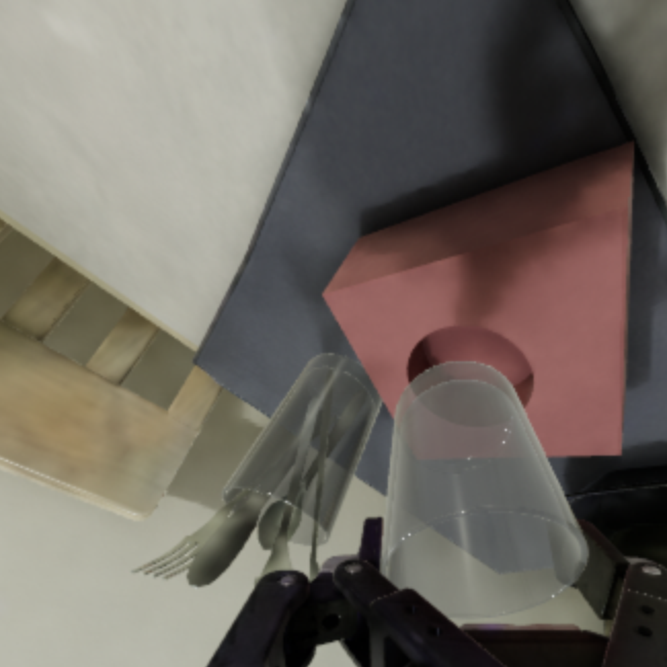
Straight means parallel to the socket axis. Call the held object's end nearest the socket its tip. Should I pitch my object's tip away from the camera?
No.

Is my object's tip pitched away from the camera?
Yes.

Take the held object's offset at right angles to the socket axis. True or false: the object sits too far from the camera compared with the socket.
True

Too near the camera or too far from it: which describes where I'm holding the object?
Too far from it.

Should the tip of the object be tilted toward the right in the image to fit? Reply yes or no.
yes

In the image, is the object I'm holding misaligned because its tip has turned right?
No

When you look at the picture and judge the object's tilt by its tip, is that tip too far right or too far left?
The tip is too far left.
